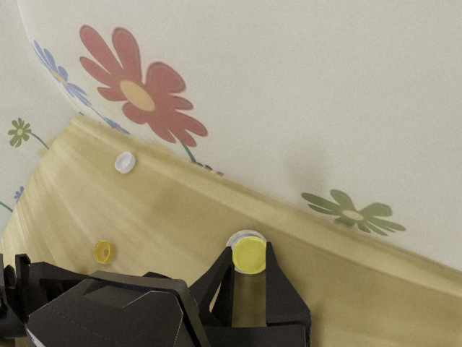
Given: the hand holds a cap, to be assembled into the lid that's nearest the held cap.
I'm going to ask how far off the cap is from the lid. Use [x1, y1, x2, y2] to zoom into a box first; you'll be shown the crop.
[200, 220, 300, 320]
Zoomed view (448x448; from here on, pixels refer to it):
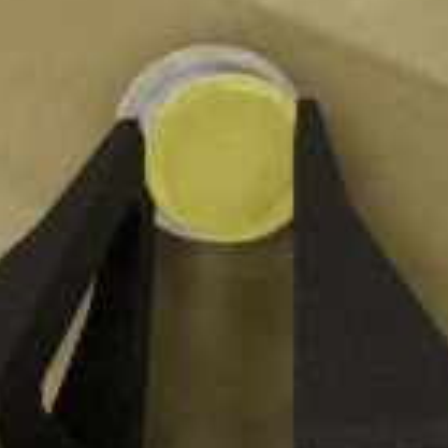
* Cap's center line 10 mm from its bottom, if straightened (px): (231, 158)
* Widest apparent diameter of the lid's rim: 190 px
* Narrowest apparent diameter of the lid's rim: 181 px
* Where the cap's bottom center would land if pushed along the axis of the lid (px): (241, 170)
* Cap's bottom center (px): (236, 165)
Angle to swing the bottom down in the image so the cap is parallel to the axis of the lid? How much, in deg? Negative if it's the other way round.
-5
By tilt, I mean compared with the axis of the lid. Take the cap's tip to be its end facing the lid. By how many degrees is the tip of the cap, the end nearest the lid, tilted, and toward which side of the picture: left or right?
5° to the right
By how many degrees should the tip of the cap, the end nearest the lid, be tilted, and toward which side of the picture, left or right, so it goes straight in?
5° to the left
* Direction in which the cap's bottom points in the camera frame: [0.29, 0.55, 0.78]
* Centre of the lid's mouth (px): (209, 140)
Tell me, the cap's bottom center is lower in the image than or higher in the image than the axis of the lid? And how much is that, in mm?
6.5 mm lower
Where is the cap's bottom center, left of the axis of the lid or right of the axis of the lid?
Right
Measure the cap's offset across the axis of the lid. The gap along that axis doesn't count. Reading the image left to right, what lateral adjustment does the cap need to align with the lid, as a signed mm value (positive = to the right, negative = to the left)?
-6.3 mm
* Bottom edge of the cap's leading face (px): (237, 243)
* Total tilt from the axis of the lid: 7 degrees
